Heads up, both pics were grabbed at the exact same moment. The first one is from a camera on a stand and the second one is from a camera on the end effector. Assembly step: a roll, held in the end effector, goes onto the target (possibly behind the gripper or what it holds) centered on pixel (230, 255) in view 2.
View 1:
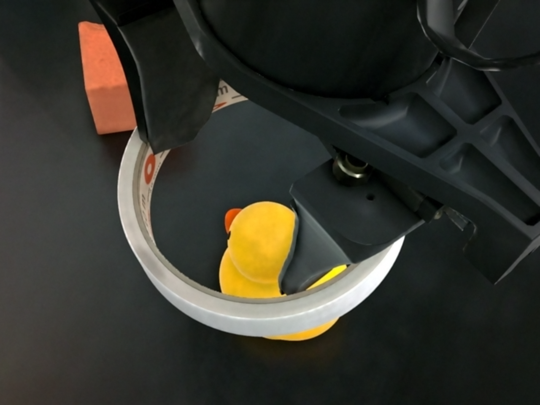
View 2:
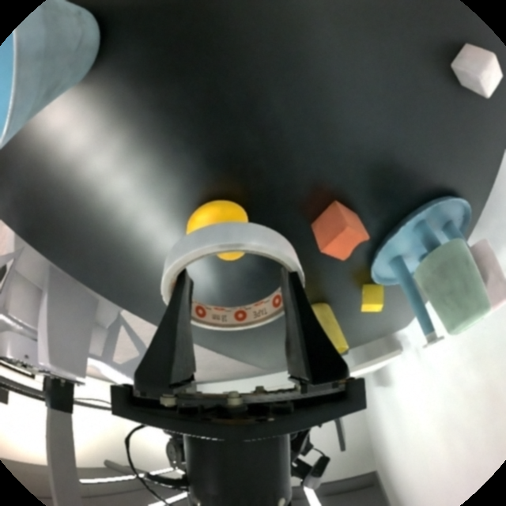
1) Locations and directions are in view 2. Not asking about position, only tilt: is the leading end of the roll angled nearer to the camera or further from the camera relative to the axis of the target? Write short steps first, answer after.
If it were straight, the roll would be seen about 56° from end-on
It's seen about 50° from end-on
Its back end leans 56 - 50 = 6° nearer to the camera, so its leading end points further from the camera
Answer: further
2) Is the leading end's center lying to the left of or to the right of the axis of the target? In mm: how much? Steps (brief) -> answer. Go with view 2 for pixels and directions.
Leading end at [232, 275], target at [230, 255]
Gap along the axis ≈ 17.8 mm
Pushed straight on, it lands at [230, 254]
Its miss has a component of 0.3 px to the left
Scale that way ≈ 1.4 px/mm
Offset = 0.3 / 1.4 = 0.2 mm
Answer: left, 0.2 mm
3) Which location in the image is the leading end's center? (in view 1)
[267, 200]
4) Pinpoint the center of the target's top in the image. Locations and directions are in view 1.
[267, 225]
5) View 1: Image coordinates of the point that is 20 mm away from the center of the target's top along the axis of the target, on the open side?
[268, 196]
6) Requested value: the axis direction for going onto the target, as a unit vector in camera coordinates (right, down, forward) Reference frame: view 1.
[-0.01, 0.48, 0.88]
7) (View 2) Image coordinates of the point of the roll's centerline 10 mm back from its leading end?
[233, 287]
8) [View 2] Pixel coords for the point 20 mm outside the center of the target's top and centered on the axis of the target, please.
[232, 278]
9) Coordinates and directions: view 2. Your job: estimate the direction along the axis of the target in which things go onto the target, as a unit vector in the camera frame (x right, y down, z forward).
[-0.13, -0.77, 0.63]
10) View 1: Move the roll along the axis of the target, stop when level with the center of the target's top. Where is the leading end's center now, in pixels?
[267, 226]
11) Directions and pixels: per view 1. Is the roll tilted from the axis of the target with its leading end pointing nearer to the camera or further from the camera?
further
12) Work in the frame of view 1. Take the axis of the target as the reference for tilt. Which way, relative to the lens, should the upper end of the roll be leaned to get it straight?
Away from the lens
